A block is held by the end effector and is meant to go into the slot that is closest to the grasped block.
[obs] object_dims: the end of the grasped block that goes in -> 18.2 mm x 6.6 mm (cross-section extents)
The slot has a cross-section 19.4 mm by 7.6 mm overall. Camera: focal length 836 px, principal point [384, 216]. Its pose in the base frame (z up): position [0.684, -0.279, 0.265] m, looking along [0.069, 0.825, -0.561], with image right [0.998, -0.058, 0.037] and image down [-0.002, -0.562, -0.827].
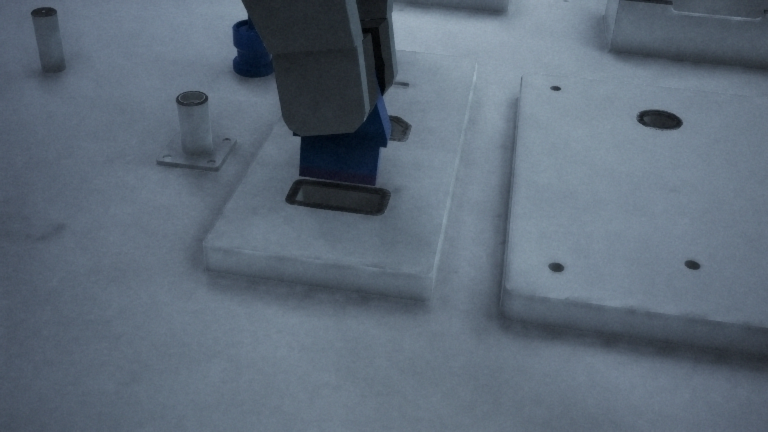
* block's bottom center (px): [339, 176]
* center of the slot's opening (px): [338, 196]
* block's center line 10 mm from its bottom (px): [342, 136]
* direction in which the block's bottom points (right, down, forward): [-0.10, 0.90, 0.42]
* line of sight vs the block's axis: 68 degrees
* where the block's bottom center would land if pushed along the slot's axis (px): [338, 193]
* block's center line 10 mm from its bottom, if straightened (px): [339, 138]
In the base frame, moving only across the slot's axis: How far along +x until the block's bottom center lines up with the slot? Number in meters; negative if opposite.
-0.0002
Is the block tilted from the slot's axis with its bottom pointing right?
no
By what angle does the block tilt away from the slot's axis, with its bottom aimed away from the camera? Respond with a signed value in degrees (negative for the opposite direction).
-9
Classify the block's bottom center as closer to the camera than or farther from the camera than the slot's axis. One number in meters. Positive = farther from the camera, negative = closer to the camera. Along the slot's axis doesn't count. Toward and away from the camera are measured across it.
+0.0015
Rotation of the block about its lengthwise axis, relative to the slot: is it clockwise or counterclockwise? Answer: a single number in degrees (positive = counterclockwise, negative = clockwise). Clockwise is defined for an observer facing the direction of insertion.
+3
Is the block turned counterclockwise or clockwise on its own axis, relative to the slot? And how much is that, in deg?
counterclockwise, 3 degrees
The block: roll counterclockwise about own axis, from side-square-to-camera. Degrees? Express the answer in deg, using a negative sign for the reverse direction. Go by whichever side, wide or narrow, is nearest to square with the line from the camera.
-6
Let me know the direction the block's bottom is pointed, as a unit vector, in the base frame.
[-0.07, -0.16, -0.98]
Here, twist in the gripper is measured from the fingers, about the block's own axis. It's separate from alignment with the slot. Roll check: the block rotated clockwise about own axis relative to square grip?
no
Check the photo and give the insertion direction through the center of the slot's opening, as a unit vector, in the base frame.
[0.00, 0.00, -1.00]
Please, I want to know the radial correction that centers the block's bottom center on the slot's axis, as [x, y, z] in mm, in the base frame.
[-0.2, -1.5, 0.0]
